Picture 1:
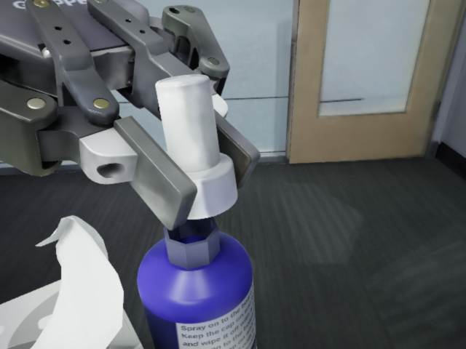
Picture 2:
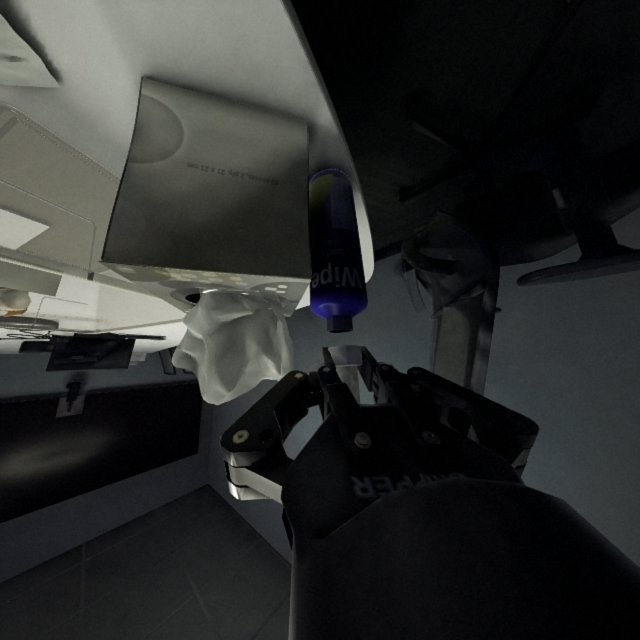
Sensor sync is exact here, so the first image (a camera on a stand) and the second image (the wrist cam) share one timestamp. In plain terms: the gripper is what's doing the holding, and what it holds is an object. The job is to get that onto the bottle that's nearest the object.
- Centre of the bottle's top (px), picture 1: (190, 227)
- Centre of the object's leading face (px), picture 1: (201, 199)
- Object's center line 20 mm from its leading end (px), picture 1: (194, 152)
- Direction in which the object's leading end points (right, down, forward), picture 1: [0.10, 0.90, 0.43]
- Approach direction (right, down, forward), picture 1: [0.03, 0.88, 0.48]
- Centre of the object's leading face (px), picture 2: (344, 347)
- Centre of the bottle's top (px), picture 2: (340, 331)
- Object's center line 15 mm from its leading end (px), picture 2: (345, 365)
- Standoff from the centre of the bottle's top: 14 mm
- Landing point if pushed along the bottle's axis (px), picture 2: (343, 331)
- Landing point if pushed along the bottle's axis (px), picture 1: (204, 228)
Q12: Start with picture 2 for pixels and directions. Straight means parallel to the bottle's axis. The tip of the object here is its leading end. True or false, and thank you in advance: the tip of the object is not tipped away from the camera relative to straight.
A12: False
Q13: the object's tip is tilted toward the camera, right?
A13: no
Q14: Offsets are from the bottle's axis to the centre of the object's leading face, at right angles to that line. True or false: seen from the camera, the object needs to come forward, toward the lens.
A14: True
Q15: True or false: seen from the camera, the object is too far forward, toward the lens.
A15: False
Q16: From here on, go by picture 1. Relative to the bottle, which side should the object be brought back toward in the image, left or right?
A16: Left
